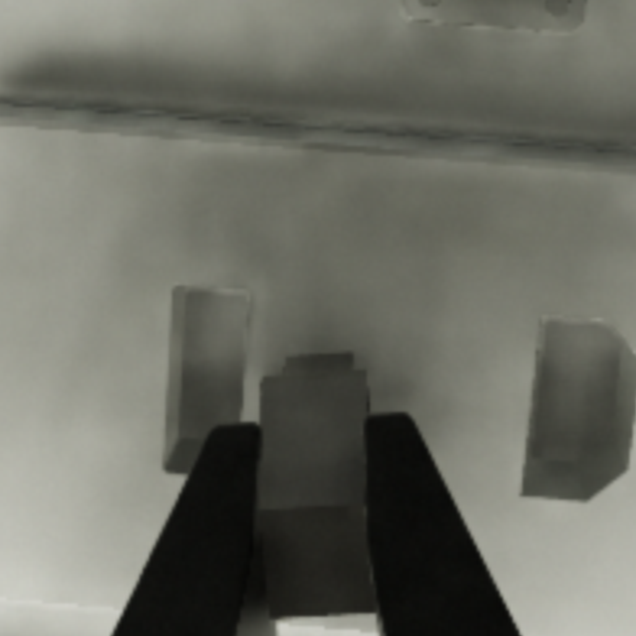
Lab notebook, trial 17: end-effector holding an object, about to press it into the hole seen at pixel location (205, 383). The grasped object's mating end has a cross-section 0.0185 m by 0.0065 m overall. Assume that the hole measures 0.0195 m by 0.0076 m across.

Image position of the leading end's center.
[327, 443]

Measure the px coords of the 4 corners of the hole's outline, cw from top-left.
[172, 284], [250, 290], [238, 479], [163, 472]

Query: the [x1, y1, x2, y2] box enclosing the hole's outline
[163, 284, 250, 479]

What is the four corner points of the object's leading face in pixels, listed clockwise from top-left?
[285, 356], [352, 351], [367, 528], [301, 532]

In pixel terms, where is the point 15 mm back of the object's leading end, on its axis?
[321, 507]

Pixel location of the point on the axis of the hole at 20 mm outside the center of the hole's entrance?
[177, 454]

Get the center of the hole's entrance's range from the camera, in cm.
14.6 cm

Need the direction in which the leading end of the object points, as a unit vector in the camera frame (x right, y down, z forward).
[0.04, -0.26, 0.97]

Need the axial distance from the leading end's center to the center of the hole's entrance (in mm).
2.0

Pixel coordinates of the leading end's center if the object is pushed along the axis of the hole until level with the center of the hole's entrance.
[327, 436]

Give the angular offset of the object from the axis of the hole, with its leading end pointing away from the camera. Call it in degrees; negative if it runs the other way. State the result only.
-1

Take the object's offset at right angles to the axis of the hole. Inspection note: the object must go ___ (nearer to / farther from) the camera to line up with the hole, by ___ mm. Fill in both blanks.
Nearer to, 2.3 mm

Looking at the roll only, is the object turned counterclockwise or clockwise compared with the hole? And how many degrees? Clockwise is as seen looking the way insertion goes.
9° counterclockwise

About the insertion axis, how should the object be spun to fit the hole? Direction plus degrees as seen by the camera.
CW 9°

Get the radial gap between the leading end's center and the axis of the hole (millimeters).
13.2
